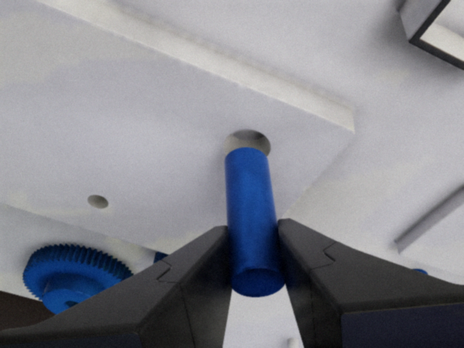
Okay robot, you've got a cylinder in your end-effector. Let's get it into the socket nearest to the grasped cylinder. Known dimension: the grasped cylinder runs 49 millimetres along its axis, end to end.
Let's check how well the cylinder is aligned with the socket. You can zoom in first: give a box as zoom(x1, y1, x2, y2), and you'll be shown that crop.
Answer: zoom(150, 70, 390, 310)
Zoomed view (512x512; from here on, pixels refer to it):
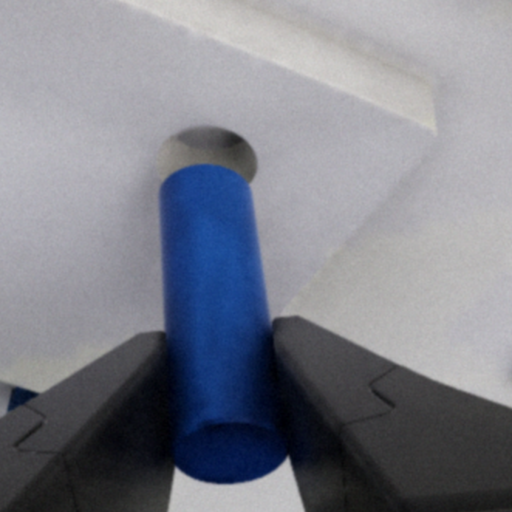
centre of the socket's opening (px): (206, 165)
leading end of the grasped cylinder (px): (205, 196)
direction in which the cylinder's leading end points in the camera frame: [-0.04, -0.70, 0.71]
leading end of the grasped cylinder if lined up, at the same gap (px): (203, 204)
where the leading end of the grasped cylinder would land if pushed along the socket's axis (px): (207, 156)
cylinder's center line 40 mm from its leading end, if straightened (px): (191, 399)
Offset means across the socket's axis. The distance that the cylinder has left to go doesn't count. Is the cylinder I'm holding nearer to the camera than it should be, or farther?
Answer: It's nearer than it should be.
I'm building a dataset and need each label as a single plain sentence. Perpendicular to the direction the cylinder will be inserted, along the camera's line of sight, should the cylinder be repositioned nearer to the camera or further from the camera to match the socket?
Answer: It should be repositioned further from the camera.
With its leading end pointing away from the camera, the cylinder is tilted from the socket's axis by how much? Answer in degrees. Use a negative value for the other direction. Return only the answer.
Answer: 1
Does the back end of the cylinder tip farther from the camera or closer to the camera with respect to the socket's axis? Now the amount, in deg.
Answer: closer, 1 degree
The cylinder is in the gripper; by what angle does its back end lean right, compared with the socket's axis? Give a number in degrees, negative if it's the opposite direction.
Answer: 6
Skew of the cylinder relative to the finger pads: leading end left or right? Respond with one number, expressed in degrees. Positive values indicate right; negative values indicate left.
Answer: -1
